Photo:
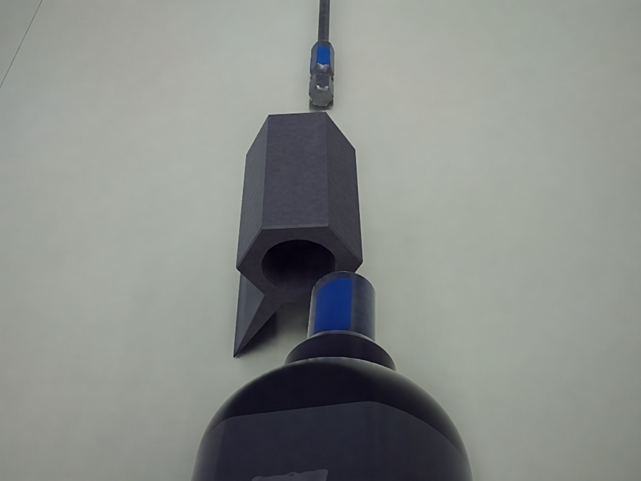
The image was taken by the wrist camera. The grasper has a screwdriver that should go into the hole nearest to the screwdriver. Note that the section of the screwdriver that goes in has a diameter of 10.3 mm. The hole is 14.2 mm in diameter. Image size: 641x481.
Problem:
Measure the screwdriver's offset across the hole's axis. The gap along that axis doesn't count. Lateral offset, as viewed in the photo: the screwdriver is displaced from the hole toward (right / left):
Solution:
Right
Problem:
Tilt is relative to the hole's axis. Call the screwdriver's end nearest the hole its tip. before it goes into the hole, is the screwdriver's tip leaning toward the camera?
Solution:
no
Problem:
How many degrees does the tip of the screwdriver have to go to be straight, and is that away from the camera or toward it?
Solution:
7°, toward the camera
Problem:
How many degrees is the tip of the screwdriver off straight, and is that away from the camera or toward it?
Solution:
7°, away from the camera
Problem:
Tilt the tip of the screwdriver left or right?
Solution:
Left
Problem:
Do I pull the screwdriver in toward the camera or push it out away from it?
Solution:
Push it out away from the camera, 11 mm.
